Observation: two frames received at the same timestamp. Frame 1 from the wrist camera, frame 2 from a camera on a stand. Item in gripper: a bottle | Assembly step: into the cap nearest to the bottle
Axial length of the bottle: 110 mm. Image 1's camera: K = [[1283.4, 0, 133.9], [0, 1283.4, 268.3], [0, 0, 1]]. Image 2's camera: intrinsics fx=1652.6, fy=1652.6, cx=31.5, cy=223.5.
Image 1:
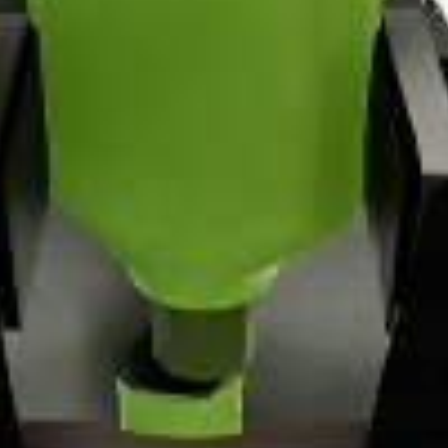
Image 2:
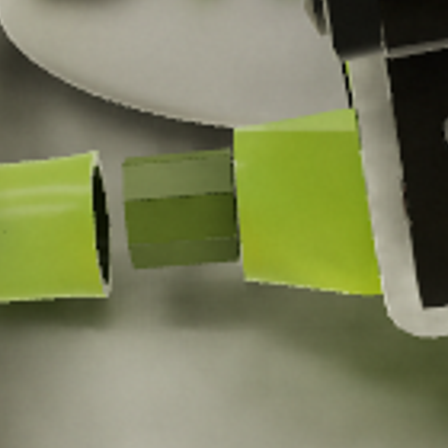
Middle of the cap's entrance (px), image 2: (101, 224)
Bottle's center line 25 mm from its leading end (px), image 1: (202, 201)
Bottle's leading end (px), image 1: (203, 349)
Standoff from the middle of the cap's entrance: 4 mm
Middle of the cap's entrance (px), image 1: (179, 358)
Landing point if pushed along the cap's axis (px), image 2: (96, 216)
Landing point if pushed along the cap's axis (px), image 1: (204, 372)

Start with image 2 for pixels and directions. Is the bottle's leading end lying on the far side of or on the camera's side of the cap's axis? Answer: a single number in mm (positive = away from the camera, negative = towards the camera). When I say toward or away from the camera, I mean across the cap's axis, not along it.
-5

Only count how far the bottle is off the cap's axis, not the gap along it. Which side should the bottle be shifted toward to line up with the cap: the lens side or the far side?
the far side
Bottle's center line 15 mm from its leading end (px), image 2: (246, 203)
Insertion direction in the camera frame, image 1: [0.04, 0.82, 0.57]
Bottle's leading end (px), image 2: (129, 213)

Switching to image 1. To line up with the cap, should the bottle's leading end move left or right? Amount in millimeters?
Left, 3 mm
